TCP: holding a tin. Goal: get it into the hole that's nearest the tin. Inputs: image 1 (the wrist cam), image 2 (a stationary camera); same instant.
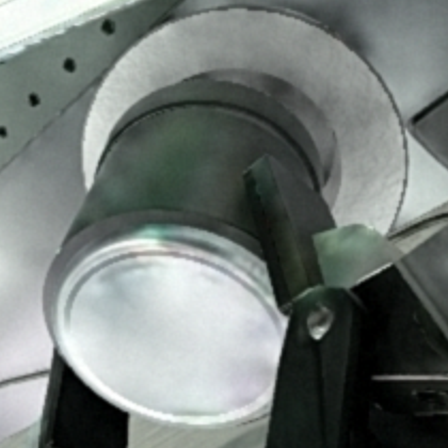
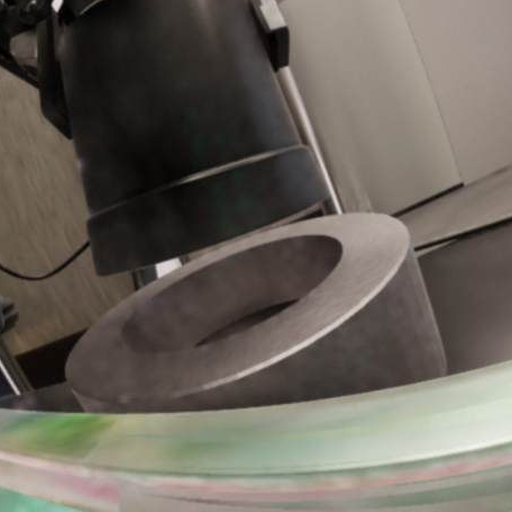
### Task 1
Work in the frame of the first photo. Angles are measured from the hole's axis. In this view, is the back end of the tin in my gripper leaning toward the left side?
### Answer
No

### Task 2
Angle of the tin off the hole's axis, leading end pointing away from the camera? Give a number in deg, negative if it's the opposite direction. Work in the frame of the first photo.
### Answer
-6

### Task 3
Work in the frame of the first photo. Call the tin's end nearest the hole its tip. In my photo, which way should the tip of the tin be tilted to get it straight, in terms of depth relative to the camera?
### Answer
Away from the camera

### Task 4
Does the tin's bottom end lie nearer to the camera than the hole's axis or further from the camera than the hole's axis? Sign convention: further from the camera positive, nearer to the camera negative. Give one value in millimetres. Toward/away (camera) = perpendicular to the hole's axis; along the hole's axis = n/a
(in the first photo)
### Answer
-0.1
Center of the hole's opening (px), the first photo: (229, 173)
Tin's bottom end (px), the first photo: (206, 185)
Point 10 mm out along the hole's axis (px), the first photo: (227, 183)
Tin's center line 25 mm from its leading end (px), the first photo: (198, 224)
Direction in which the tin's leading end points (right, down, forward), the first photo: [0.22, -0.43, 0.87]
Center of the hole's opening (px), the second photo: (228, 286)
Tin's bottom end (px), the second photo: (213, 234)
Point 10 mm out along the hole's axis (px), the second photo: (216, 258)
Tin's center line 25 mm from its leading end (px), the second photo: (187, 156)
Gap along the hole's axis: 18.6 mm
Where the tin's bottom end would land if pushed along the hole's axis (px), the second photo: (237, 288)
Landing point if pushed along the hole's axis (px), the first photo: (213, 168)

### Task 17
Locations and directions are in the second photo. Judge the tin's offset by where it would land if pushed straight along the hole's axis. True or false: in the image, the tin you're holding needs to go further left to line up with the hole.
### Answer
True

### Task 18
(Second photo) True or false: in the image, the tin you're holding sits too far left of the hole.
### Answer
False

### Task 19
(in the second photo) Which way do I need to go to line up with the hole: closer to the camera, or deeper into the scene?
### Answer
Deeper into the scene.
